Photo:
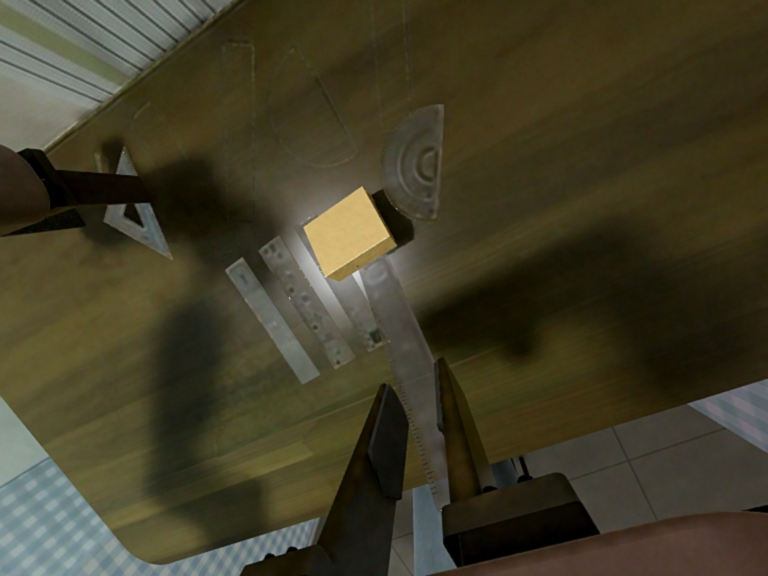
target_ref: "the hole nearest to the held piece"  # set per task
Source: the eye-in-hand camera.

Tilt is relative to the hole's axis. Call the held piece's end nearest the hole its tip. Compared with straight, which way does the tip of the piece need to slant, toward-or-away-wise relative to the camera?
Toward the camera
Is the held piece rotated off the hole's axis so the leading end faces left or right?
right
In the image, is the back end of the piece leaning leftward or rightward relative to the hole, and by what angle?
Leftward, 4°
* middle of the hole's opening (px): (372, 257)
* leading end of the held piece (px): (372, 261)
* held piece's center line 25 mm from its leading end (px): (381, 284)
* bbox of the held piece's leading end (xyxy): [358, 253, 386, 270]
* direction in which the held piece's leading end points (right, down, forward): [-0.29, -0.75, 0.59]
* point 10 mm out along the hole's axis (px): (377, 267)
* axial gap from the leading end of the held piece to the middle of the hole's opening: 3.4 mm
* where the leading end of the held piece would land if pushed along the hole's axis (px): (370, 258)
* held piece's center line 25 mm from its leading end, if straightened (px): (385, 287)
